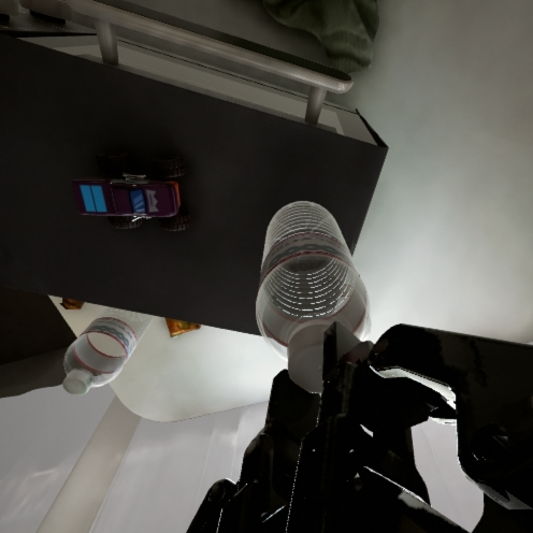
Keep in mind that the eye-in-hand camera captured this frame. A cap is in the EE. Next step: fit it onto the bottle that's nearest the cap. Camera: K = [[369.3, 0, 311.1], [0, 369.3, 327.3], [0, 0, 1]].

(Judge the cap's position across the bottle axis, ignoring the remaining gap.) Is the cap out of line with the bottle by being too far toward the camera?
Yes
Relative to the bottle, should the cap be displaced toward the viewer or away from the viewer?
Away from the viewer
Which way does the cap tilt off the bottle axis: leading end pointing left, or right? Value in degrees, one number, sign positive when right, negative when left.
0
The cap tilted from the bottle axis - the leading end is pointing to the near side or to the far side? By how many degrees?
far side, 1°
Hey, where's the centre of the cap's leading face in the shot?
x=318, y=351
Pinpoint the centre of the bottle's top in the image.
x=317, y=346
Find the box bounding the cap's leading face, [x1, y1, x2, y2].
[287, 324, 349, 376]
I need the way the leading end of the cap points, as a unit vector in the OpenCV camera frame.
[-0.05, -0.50, 0.87]
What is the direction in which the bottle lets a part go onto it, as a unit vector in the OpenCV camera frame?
[-0.05, -0.51, 0.86]
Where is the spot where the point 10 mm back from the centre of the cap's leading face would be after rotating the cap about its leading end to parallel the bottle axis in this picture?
x=320, y=365
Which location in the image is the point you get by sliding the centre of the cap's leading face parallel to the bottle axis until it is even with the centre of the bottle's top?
x=316, y=334
